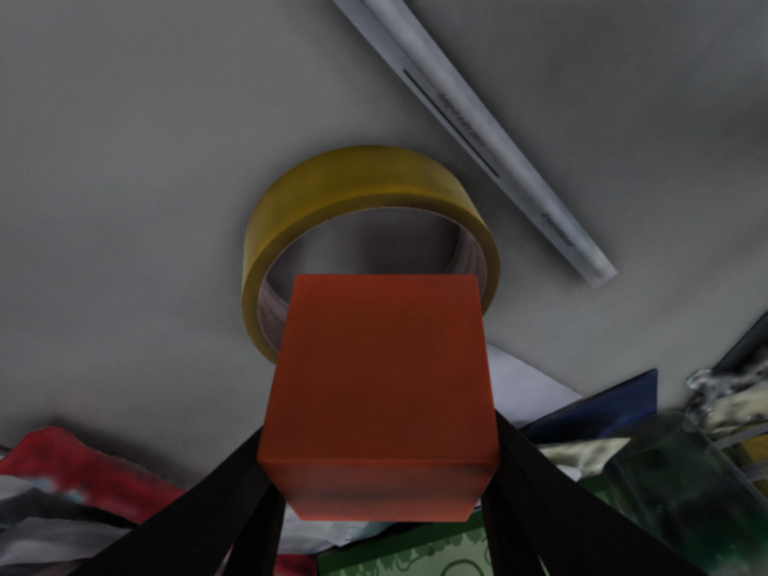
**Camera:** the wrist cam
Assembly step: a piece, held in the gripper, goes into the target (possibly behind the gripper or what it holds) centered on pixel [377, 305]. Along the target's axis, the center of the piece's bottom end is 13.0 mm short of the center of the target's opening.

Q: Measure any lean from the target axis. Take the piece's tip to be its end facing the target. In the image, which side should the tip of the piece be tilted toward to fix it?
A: Left
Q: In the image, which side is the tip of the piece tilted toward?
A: Right
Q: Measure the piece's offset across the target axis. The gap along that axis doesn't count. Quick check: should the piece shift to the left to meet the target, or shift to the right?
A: It should shift to the left.
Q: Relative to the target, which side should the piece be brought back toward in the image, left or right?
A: Left
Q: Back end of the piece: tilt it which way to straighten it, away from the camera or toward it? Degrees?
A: Toward the camera, 6°
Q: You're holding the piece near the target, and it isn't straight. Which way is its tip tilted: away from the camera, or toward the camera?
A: toward
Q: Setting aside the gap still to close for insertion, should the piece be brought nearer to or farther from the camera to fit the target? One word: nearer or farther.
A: farther
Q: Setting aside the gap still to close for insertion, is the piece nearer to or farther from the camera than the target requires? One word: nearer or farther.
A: nearer
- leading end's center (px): (386, 326)
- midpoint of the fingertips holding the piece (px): (382, 426)
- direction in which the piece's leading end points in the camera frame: [0.01, -0.77, 0.64]
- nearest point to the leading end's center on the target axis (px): (385, 334)
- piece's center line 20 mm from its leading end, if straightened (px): (401, 378)
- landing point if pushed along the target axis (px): (378, 297)
